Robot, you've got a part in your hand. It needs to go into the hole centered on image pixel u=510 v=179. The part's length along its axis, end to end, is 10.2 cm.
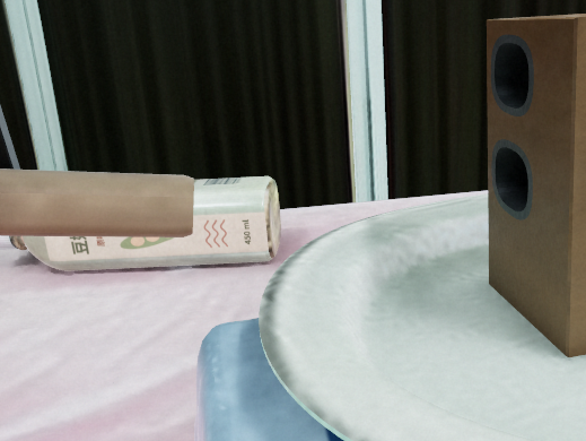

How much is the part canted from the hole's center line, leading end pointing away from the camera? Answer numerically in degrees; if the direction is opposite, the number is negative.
5

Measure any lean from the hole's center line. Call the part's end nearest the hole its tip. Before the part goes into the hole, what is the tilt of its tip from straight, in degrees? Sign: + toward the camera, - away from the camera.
-5°

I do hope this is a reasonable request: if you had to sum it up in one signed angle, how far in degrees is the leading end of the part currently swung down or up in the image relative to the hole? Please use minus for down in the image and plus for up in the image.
-8°
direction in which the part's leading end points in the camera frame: [0.96, 0.03, 0.28]
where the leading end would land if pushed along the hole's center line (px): (526, 167)
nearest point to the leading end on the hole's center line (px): (196, 215)
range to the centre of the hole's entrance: 18.8 cm
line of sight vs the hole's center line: 66°

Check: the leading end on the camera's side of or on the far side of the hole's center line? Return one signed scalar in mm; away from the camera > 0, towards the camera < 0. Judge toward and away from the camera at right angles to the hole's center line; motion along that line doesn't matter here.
-11.1

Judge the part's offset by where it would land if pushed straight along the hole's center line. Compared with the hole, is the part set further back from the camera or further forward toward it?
Further forward
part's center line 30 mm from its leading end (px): (55, 203)
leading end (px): (193, 206)
